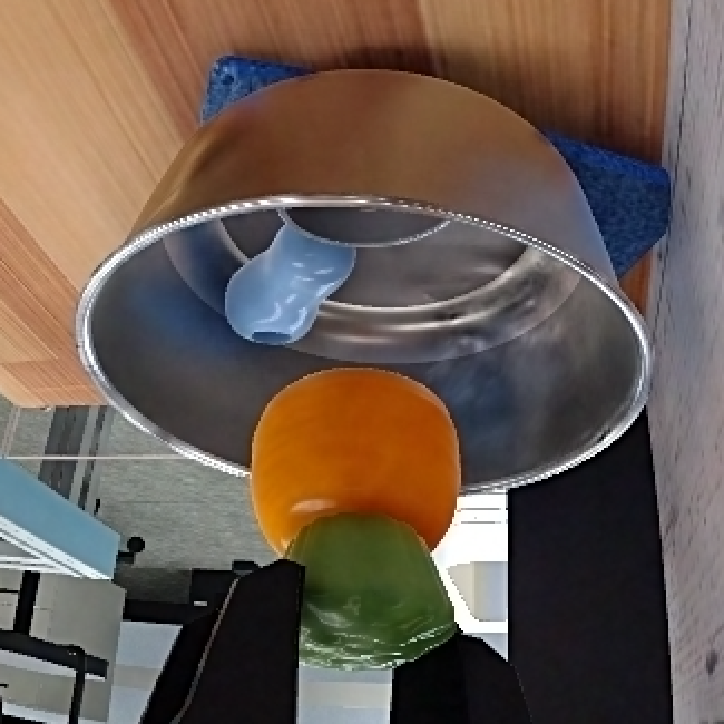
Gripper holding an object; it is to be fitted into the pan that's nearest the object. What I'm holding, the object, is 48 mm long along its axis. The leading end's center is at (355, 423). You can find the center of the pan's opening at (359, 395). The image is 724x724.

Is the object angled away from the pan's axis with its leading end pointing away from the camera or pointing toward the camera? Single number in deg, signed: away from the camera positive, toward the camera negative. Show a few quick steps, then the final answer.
If it were straight, the object would be seen about 64° from end-on
It's seen about 51° from end-on
Its tail end leans 64 - 51 = 13° toward the camera, so its leading end points away from the camera
Answer: 13
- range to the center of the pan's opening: 15.3 cm
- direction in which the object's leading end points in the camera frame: [-0.03, -0.68, 0.73]
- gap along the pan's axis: 5.9 mm
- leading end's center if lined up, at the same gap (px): (357, 421)
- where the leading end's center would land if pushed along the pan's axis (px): (357, 397)
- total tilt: 14°
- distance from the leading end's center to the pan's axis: 1.0 mm
